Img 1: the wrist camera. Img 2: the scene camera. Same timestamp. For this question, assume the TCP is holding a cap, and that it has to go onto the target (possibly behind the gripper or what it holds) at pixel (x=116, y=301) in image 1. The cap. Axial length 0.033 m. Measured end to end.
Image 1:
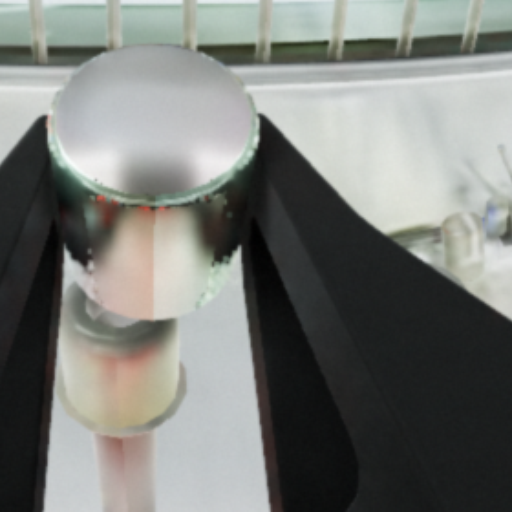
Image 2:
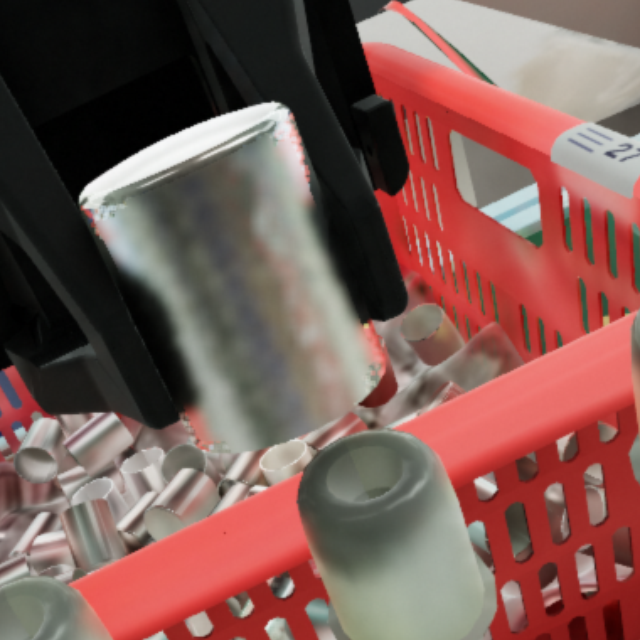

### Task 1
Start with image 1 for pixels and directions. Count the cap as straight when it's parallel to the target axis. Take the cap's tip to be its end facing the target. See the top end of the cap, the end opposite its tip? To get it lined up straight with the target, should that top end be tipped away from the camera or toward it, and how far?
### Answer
Away from the camera, 12 degrees.
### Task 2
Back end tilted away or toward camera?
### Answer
toward
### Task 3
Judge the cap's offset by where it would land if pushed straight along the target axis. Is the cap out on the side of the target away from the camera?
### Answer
No
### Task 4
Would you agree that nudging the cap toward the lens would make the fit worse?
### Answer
Yes
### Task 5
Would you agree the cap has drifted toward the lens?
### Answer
Yes
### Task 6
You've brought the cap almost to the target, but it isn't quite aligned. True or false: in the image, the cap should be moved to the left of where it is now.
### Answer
True
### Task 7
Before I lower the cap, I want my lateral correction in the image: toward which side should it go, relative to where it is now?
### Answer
The left.
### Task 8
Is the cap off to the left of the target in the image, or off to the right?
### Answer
It's off to the right.
